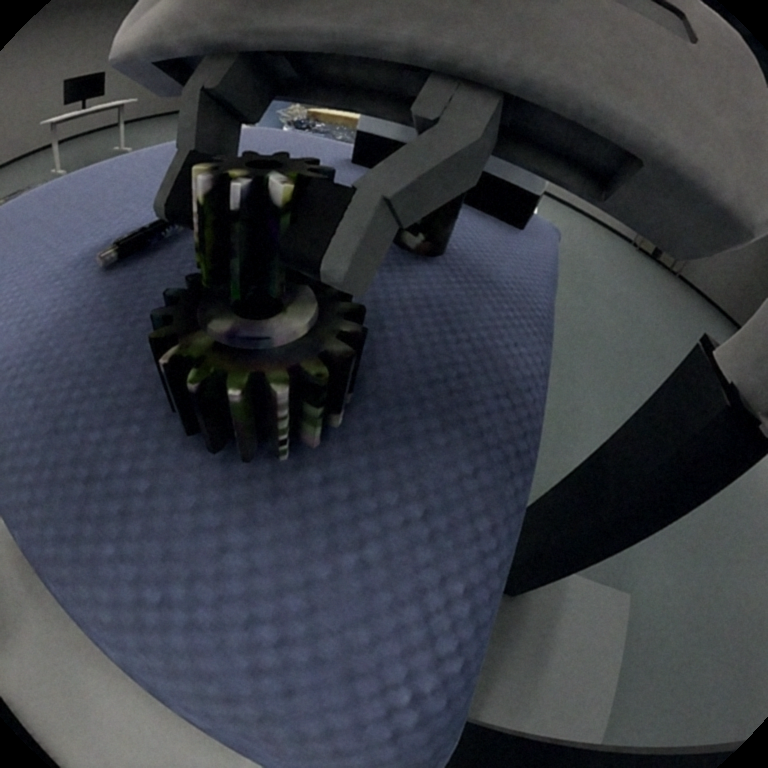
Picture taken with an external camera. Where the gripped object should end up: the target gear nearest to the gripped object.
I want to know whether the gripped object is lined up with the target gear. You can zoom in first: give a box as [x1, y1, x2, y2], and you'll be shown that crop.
[120, 150, 390, 420]
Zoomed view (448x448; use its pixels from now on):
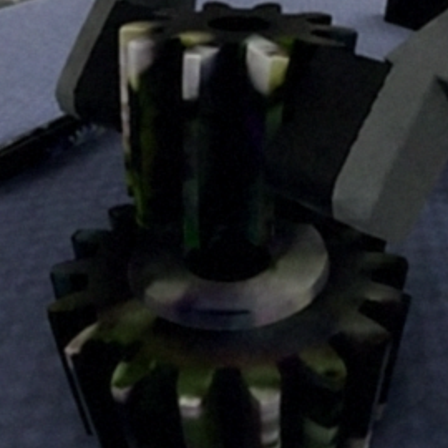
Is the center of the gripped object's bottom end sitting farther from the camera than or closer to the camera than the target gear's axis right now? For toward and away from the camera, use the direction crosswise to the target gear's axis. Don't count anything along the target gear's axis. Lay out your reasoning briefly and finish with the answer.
Lower end at (229, 191), target gear at (228, 249)
Gap along the axis ≈ 2.5 mm
Pushed straight on, it lands at (229, 205)
Its miss has a component of 43.2 px farther from the camera
Scale that way ≈ 3.88 px/mm
Offset = 43.2 / 3.88 = 11.1 mm
So: farther
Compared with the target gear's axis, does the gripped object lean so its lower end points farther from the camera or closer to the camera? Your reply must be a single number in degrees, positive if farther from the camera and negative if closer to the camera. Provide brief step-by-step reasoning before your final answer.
If it were straight, the gripped object would be seen about 60° from end-on
It's seen about 60° from end-on
Its top leans 60 - 60 = 0°
So: 0
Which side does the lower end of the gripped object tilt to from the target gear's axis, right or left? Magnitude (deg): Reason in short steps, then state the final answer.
Lower end at (229, 191)
20 mm back along its center line: (236, 59)
If it were straight, that would be at (236, 59)
The difference has a component of 0.4 px right
At about 7.76 px/mm, that's 0.4 / 7.76 = 0.1 mm
Its top leans asin(0.1 / 20) = 0° that way
So: 0 degrees
